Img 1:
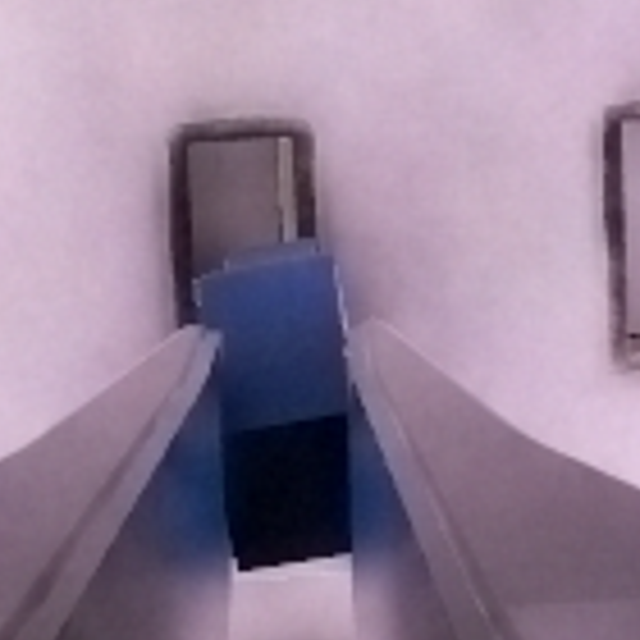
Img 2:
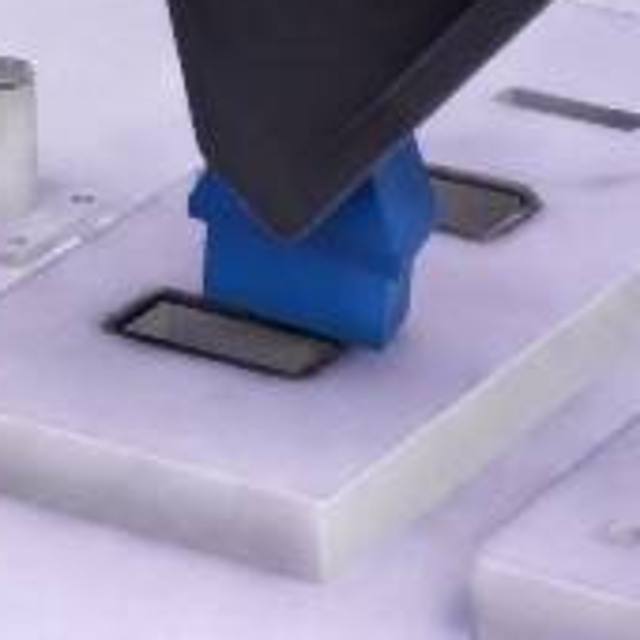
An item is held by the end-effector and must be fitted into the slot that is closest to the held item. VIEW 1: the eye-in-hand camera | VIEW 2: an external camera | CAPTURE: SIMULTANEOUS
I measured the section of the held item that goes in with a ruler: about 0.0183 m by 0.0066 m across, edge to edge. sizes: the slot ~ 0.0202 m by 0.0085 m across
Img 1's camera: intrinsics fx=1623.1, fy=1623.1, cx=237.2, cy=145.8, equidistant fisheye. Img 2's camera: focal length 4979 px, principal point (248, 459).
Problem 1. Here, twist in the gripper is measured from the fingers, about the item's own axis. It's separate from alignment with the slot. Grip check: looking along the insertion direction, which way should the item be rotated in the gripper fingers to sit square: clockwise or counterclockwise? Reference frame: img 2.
Clockwise
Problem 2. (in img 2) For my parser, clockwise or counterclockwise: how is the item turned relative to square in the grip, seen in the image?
counterclockwise
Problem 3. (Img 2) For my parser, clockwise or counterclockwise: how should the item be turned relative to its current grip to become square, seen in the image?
clockwise
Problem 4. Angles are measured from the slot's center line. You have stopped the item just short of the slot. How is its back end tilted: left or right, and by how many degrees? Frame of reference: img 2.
Right, 4°
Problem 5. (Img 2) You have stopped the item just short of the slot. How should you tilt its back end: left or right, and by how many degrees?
Left, 4°
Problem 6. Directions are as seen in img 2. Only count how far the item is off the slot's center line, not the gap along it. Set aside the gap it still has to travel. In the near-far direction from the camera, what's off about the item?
It's too near the camera.
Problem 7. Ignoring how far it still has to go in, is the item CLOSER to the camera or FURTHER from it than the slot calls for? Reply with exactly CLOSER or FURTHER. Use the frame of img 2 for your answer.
CLOSER
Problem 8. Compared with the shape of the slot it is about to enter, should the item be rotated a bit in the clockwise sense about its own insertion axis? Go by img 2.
Yes
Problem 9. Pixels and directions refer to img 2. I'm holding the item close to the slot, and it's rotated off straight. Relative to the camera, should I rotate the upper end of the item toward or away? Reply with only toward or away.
away
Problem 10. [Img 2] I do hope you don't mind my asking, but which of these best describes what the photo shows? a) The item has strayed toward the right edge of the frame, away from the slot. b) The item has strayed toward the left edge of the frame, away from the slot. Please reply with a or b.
a
